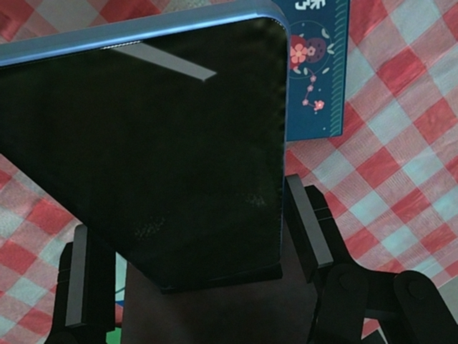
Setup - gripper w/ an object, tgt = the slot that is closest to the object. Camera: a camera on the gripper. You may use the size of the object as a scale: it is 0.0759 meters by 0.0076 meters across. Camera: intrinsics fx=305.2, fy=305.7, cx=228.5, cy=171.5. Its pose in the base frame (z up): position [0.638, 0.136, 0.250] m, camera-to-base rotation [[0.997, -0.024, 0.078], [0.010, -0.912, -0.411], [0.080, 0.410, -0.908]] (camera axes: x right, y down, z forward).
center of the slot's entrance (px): [221, 277]
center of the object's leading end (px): [221, 271]
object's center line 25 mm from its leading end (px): [214, 258]
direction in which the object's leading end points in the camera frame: [0.12, 0.56, 0.82]
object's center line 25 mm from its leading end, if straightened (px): [217, 256]
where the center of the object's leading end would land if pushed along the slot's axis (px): [222, 277]
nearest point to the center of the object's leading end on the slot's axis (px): [219, 272]
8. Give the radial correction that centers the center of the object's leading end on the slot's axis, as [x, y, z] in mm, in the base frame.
[-0.7, -0.2, 0.3]
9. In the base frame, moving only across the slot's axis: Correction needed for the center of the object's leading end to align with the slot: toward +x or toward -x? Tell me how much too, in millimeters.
0.7 mm -x
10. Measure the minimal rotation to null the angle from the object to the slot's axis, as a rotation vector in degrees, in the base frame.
[-2, 2, -3]
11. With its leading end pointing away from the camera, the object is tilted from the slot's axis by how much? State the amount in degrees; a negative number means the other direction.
1
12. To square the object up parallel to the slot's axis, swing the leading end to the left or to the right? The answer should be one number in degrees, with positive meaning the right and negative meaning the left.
-4
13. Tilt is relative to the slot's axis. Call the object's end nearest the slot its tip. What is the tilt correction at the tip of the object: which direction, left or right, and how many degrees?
Left, 4°
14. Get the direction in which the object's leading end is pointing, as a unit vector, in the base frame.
[0.17, -0.84, -0.51]
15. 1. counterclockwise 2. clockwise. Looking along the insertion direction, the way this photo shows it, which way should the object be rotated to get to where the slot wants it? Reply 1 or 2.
2
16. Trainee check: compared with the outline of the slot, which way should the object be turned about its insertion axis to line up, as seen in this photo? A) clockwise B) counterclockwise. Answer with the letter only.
A
